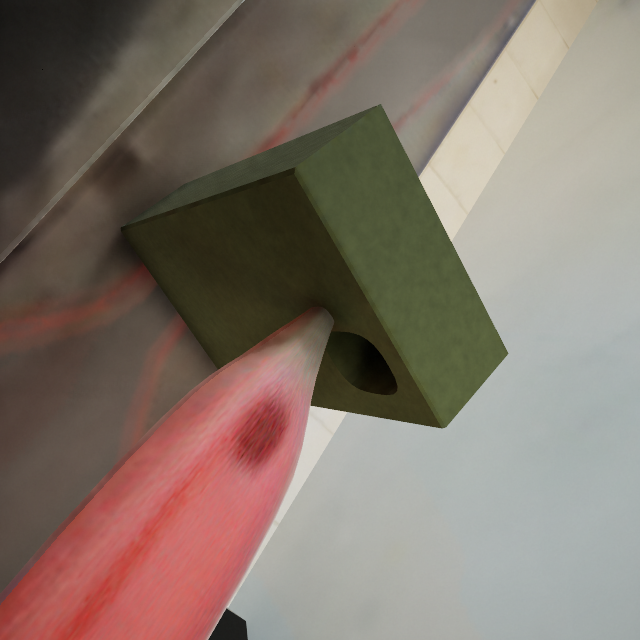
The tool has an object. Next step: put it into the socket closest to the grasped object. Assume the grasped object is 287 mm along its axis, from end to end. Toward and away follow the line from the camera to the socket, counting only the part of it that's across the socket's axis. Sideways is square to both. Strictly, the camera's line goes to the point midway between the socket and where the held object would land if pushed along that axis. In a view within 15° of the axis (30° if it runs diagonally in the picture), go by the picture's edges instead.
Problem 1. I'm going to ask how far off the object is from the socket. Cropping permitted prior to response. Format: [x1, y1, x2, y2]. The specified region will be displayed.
[160, 140, 460, 440]
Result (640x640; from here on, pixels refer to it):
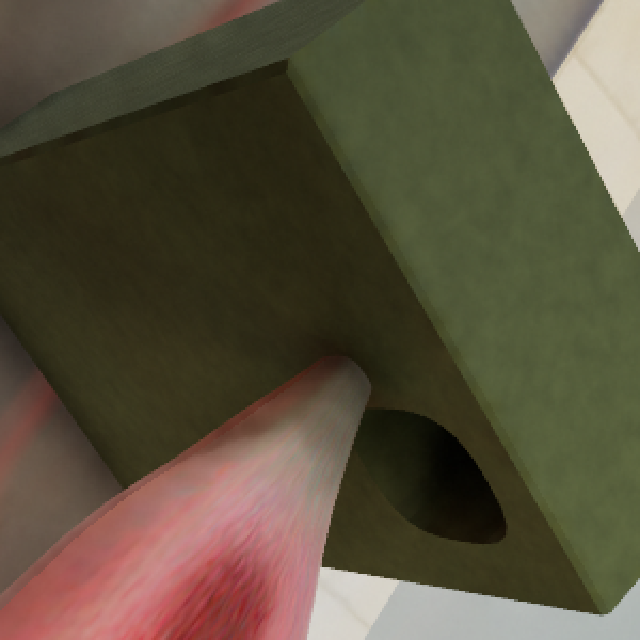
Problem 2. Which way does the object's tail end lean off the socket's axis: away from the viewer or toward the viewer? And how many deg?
toward, 6 deg
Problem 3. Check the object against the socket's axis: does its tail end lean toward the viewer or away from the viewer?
toward
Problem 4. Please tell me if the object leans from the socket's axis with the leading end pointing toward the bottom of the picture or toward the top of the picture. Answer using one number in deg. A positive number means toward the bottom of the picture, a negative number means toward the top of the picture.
-8
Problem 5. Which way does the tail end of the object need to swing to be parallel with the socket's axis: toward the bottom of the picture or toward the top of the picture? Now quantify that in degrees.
up, 8 deg
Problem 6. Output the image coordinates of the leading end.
[345, 375]
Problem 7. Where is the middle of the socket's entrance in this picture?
[424, 476]
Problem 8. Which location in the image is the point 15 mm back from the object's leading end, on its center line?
[234, 516]
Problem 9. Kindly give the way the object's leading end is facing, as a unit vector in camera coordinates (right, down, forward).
[0.51, -0.66, 0.55]
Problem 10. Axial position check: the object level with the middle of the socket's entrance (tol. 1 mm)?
yes
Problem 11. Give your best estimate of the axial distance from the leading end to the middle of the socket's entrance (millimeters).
0 mm
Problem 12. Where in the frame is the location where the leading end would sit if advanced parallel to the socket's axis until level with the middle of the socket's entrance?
[349, 371]
